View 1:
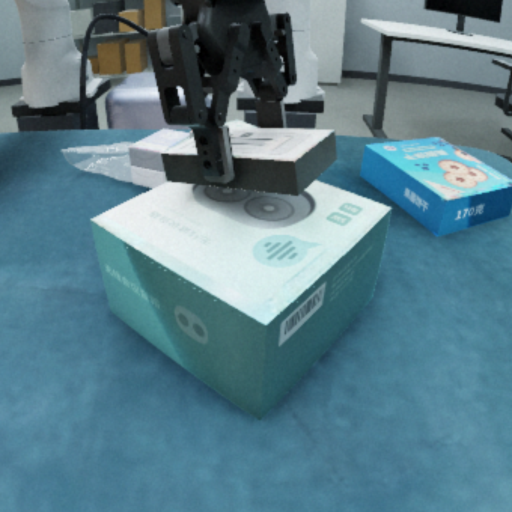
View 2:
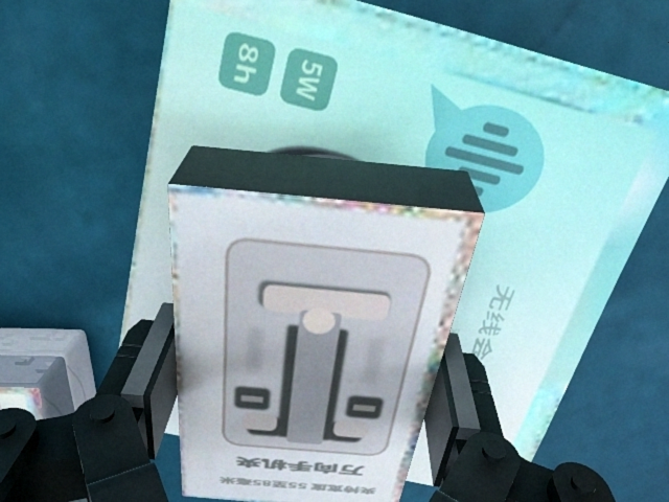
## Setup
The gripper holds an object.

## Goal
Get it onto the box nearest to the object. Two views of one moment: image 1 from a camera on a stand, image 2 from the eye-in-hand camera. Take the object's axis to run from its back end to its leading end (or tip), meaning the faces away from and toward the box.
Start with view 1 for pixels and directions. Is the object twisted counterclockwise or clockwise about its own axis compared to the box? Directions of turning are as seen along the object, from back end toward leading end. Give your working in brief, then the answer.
Across its leading end, its midline runs from (192, 166) to (320, 176)
Matched to the box, that would run from (199, 163) to (315, 180)
So it's rolled about 8° counterclockwise
Answer: Counterclockwise

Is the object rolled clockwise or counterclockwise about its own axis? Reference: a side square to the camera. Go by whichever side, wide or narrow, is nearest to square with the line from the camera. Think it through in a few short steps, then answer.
Across its leading end, its midline runs from (192, 166) to (320, 176)
Square to the camera, that would run from (177, 181) to (324, 160)
So it's rolled about 34° clockwise
Answer: Clockwise

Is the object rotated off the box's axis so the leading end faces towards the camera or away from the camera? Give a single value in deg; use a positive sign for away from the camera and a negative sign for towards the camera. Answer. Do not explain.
-6

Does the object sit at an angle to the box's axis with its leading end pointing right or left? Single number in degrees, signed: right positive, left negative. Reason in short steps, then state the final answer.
Leading end at (250, 170)
20 mm back along its center line: (247, 144)
If it were straight, that would be at (251, 145)
The difference has a component of 4.0 px left
At about 1.39 px/mm, that's 4.0 / 1.39 = 2.9 mm
Its back end leans asin(2.9 / 20) = 8° that way, so its leading end points right
Answer: 8

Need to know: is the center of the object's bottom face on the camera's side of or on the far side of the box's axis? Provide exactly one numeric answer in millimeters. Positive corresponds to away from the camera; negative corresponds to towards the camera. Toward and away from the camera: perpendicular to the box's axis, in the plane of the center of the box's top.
20.7

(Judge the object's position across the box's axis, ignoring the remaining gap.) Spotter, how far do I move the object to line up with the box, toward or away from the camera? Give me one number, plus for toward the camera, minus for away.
+20.7 mm
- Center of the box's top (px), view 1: (245, 212)
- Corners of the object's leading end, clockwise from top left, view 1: (164, 182), (217, 152), (338, 159), (297, 196)
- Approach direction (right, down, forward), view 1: [0.00, 0.84, 0.54]
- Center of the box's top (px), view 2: (374, 278)
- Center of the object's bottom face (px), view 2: (311, 326)
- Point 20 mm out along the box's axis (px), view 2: (378, 305)
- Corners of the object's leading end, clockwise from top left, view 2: (191, 140), (468, 171), (396, 457), (198, 438)
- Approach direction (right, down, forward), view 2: [0.00, -0.37, 0.93]
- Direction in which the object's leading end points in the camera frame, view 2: [0.03, -0.53, 0.85]
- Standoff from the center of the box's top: 23.7 mm
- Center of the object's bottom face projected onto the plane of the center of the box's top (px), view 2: (314, 291)
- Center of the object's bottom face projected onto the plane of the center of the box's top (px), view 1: (250, 198)

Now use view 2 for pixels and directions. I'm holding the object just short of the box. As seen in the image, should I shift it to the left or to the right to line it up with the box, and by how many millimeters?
To the right, 20.6 mm

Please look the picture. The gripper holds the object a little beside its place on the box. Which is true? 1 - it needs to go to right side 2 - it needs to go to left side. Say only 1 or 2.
1

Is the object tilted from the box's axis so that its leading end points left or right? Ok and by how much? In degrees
2° right

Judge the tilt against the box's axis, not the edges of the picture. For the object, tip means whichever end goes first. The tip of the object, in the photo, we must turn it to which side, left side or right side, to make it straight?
left
